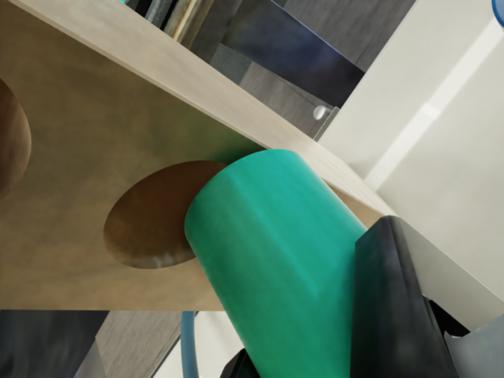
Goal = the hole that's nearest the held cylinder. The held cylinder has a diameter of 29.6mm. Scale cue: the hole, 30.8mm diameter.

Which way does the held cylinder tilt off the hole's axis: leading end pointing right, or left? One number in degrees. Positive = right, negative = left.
-1
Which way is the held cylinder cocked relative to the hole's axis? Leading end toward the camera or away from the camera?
toward
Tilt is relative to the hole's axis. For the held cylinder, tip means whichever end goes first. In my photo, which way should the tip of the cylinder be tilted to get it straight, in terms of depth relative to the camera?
Away from the camera
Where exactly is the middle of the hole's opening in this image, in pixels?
[181, 219]
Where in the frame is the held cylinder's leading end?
[248, 202]
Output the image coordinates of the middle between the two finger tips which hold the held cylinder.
[342, 340]
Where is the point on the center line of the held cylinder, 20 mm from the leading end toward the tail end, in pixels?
[301, 278]
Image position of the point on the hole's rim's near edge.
[148, 175]
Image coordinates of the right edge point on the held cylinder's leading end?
[305, 167]
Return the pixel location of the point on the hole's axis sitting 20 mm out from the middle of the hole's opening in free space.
[222, 300]
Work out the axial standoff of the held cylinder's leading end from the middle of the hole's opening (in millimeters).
2.9 mm
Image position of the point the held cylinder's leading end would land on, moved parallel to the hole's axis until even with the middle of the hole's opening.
[242, 193]
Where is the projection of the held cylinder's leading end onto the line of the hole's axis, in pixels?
[186, 229]
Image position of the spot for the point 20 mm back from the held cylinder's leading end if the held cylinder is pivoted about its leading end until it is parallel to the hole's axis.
[299, 277]
